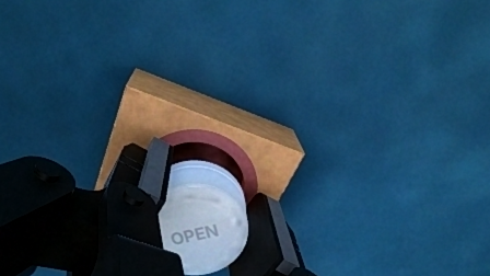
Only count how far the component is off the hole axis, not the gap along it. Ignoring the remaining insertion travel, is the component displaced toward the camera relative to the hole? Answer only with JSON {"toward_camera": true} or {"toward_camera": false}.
{"toward_camera": false}
